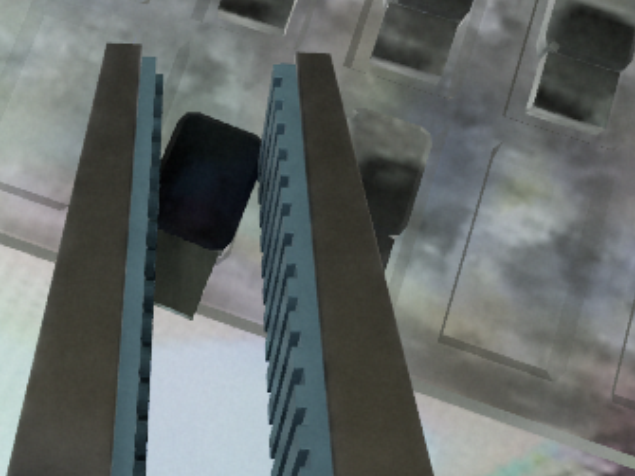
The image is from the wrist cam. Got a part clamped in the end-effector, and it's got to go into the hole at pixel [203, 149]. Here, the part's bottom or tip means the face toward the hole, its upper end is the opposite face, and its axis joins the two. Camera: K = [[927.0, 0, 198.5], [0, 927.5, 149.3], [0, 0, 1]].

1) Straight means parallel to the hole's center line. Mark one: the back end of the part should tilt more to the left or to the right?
left
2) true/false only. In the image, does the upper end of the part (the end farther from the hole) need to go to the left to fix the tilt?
true
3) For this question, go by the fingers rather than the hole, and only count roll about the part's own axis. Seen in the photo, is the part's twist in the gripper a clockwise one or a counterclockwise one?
It's a clockwise twist.
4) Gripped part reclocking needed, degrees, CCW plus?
+20°
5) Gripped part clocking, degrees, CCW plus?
-20°
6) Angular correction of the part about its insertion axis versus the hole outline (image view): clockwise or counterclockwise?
counterclockwise
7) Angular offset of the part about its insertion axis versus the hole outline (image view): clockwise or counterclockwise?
clockwise
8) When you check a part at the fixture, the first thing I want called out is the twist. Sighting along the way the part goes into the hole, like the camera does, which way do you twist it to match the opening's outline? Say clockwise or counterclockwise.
counterclockwise
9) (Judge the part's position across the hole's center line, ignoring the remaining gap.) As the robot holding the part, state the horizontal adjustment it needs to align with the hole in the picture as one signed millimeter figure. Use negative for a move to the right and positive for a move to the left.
-2 mm
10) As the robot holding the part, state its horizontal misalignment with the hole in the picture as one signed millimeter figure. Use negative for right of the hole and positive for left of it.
+2 mm
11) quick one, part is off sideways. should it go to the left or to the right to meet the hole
to the right
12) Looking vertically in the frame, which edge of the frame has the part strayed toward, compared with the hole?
The bottom edge
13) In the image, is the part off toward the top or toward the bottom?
Bottom
